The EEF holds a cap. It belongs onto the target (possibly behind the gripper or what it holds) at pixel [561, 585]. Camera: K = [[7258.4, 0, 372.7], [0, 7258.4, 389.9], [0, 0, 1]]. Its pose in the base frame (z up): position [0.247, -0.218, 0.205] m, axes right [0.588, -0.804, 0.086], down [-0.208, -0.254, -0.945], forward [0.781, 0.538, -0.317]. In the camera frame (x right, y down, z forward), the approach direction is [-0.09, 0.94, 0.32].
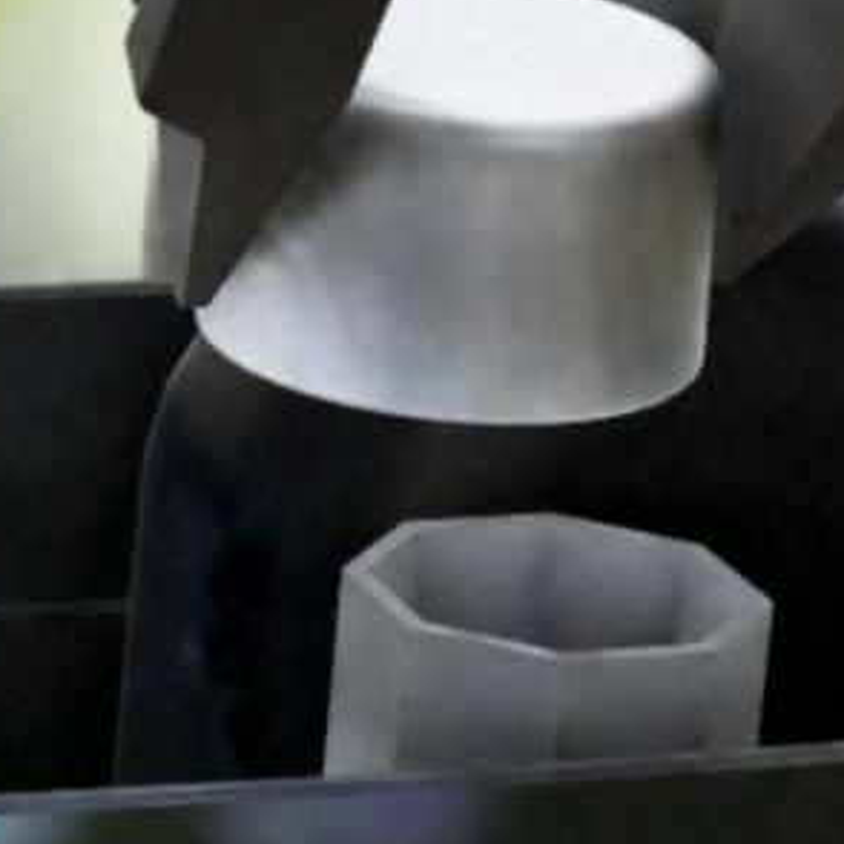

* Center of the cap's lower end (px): x=449, y=335
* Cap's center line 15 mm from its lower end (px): x=469, y=108
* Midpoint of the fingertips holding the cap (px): x=426, y=245
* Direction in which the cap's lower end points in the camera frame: [-0.08, 0.93, 0.35]
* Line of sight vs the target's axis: 70°
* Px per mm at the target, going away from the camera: 5.3
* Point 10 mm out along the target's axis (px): x=576, y=437
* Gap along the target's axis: 17 mm
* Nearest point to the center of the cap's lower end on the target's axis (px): x=586, y=332
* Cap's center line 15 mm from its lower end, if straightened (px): x=471, y=106
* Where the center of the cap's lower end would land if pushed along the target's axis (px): x=425, y=591

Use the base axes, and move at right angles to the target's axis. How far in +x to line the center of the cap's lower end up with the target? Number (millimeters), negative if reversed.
8

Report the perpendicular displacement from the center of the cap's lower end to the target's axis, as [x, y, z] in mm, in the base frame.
[7.6, -5.2, 0.0]

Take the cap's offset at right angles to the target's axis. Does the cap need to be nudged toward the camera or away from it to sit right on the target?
Away from it

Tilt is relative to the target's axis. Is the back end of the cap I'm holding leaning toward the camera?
Yes.

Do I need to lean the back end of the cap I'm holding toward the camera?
No.

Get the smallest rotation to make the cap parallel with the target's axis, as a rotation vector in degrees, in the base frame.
[-1, 2, 0]

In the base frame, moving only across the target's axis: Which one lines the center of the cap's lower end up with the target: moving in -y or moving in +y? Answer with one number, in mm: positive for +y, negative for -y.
-5

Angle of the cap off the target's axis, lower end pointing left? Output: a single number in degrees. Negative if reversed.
0
